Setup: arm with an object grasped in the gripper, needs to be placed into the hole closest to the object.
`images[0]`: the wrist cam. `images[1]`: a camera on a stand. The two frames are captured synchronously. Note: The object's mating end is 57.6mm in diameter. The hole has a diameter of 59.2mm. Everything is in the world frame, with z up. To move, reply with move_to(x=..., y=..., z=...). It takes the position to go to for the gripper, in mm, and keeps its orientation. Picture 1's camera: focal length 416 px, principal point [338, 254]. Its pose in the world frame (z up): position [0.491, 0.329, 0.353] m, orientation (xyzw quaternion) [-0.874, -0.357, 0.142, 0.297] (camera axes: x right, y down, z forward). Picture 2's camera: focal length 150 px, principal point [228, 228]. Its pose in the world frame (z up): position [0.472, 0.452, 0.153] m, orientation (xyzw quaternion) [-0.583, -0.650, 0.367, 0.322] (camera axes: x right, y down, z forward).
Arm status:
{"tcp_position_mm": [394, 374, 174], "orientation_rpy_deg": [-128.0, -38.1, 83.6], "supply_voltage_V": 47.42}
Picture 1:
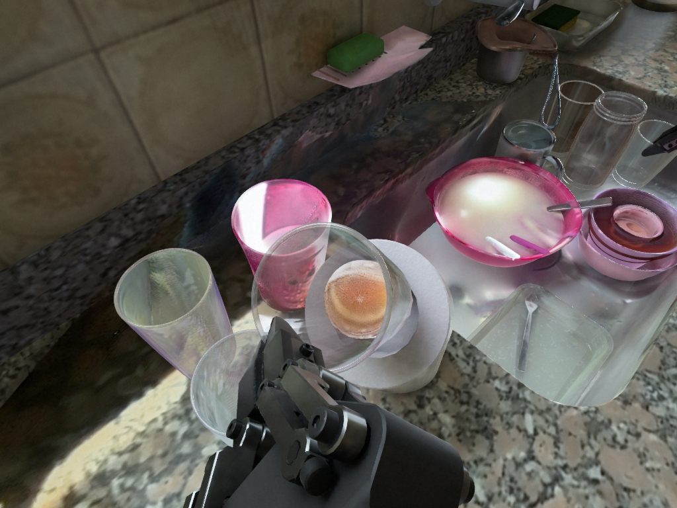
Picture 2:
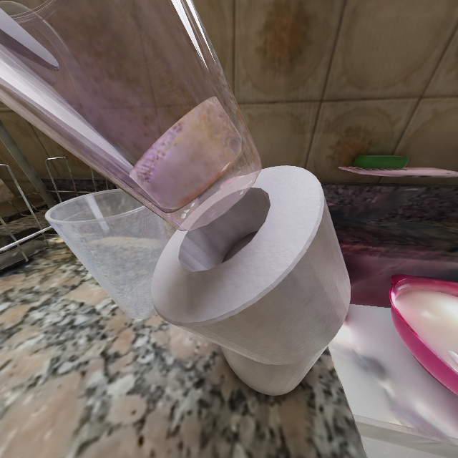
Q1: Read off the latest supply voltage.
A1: 47.42 V

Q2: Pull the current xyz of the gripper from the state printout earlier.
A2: [394, 374, 174]
